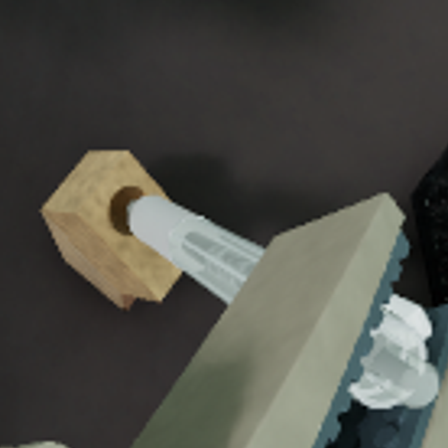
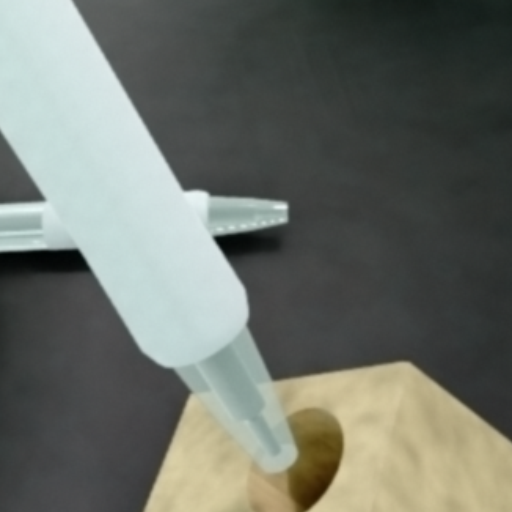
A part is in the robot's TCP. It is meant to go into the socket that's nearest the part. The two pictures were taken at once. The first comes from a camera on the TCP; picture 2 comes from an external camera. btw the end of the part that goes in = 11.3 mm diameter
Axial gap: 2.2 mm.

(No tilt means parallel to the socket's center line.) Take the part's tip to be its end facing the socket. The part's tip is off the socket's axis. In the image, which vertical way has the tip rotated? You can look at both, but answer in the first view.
Up
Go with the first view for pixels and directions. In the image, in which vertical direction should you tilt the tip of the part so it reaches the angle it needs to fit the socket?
Down
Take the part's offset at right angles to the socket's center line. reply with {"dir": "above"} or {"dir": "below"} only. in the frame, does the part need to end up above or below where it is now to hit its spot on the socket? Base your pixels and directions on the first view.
{"dir": "below"}
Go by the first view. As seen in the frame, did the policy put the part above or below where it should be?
Above
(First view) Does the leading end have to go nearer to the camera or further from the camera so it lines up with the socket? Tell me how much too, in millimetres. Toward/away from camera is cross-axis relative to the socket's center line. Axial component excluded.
nearer, 0.1 mm
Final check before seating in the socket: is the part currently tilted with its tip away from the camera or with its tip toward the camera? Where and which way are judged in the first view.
It is tilted with its tip 19° away from the camera.
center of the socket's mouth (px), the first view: [130, 211]
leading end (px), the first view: [134, 208]
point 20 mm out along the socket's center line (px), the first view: [172, 214]
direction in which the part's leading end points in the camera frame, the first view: [-0.14, -0.23, 0.96]
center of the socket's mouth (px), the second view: [292, 463]
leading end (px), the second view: [279, 458]
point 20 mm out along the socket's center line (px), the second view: [152, 365]
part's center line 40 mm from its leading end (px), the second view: [80, 139]
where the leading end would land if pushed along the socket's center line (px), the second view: [294, 468]
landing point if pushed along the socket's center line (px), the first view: [130, 208]
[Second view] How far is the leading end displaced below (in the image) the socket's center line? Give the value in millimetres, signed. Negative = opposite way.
+0.4
